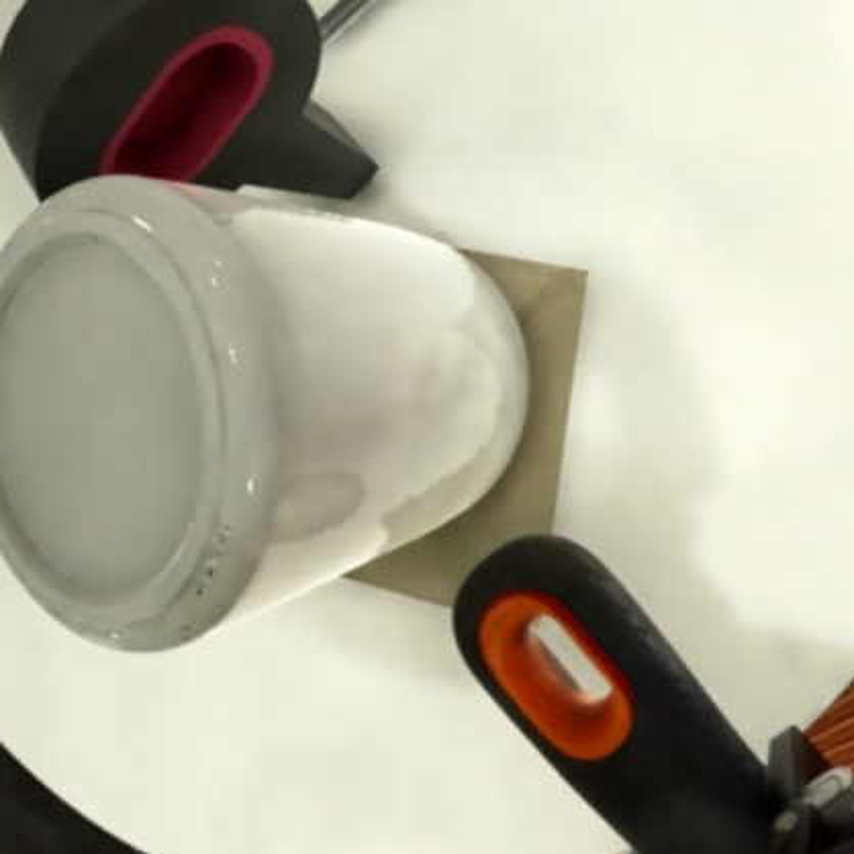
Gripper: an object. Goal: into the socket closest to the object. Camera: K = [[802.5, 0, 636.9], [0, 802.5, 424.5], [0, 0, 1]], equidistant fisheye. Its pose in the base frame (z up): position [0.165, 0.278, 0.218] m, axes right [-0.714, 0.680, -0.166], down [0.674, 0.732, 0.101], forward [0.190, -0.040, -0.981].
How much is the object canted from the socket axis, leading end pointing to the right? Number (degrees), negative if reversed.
1
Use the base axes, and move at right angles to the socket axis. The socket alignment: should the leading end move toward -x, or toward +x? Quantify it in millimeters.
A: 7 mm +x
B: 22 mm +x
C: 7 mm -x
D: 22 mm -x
D
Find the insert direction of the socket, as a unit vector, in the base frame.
[0.00, -1.00, 0.00]
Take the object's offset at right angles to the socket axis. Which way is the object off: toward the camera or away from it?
Away from the camera, 31 mm.
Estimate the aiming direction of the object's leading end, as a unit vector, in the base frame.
[-0.01, -1.00, 0.00]
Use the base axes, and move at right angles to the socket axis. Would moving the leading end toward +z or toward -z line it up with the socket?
+z
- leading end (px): (483, 558)
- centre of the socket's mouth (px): (186, 120)
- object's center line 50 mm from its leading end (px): (641, 727)
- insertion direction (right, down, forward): [-0.68, -0.73, 0.04]
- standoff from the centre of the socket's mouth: 111 mm
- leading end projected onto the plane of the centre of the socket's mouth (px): (197, 211)
